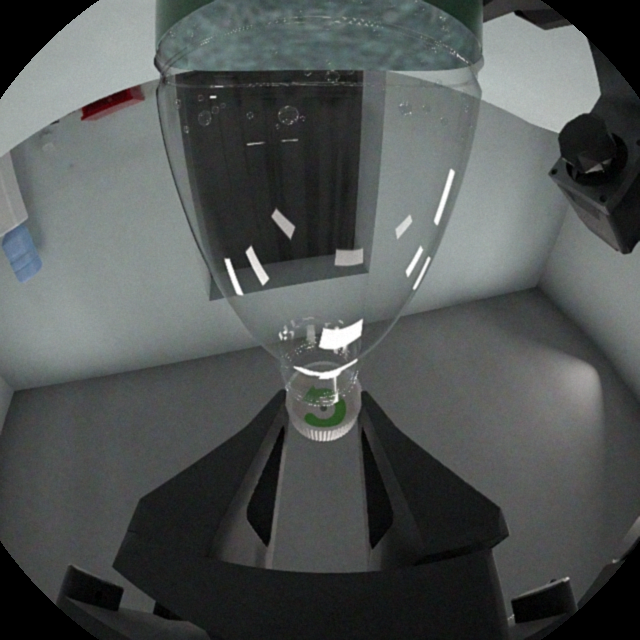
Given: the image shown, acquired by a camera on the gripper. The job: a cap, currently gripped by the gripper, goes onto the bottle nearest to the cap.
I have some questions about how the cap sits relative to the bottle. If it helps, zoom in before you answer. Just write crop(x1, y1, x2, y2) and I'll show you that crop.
crop(240, 330, 370, 460)
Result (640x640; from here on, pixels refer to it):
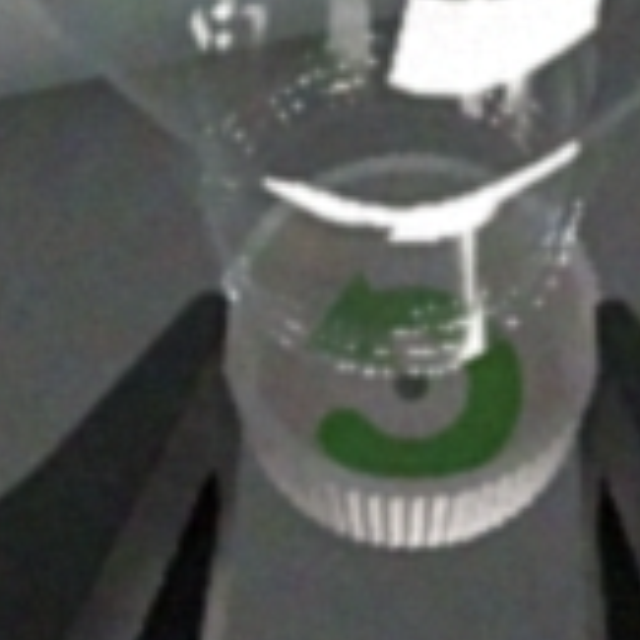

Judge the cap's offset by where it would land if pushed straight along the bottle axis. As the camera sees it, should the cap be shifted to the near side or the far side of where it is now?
the far side

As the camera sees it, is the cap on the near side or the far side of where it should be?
the near side

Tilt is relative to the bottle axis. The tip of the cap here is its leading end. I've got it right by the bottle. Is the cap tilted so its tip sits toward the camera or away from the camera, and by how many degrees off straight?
Tip toward the camera, 7°

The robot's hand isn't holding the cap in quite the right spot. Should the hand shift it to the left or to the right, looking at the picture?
It should shift it to the left.

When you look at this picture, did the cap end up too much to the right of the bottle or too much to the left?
right
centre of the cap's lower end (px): (411, 316)
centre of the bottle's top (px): (388, 228)
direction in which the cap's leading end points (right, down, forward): [-0.01, -0.65, -0.76]
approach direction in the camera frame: [0.00, -0.73, -0.68]
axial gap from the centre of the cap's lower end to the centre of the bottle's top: 5 mm
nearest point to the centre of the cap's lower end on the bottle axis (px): (388, 261)
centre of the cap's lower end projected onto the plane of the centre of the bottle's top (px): (412, 285)
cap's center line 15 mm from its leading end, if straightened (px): (409, 401)
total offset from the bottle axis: 6 mm
